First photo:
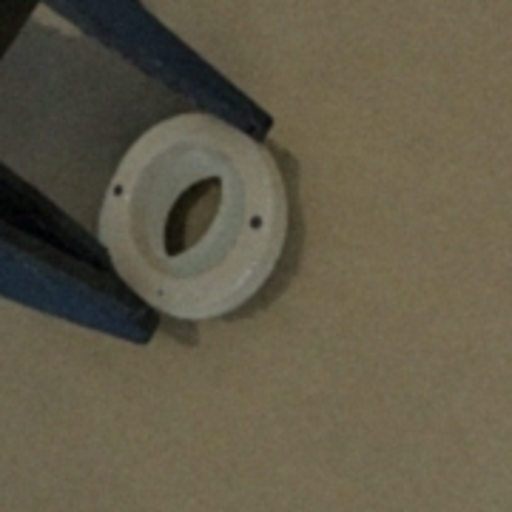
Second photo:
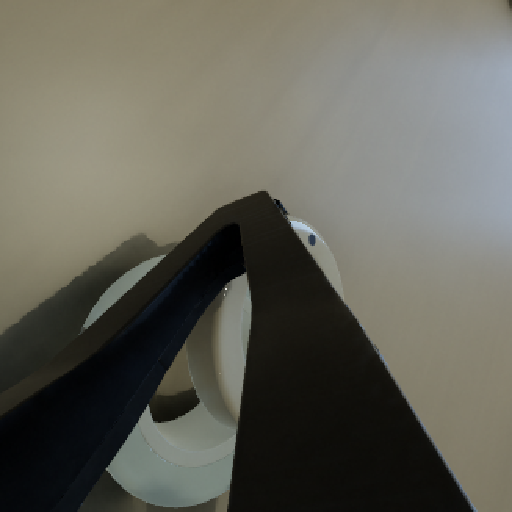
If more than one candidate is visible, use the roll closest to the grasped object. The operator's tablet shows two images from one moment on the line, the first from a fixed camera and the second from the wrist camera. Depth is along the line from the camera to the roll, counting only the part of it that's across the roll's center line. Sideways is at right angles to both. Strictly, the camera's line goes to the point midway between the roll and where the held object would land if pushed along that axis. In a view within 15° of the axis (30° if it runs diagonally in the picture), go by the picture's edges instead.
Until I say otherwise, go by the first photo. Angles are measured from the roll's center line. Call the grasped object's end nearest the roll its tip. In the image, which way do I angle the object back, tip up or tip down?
Tip down
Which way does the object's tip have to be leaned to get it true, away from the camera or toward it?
Toward
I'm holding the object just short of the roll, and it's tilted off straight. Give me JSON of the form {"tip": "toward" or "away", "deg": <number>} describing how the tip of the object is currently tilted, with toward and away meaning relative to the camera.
{"tip": "away", "deg": 9}
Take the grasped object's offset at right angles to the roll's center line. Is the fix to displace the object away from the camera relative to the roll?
Yes
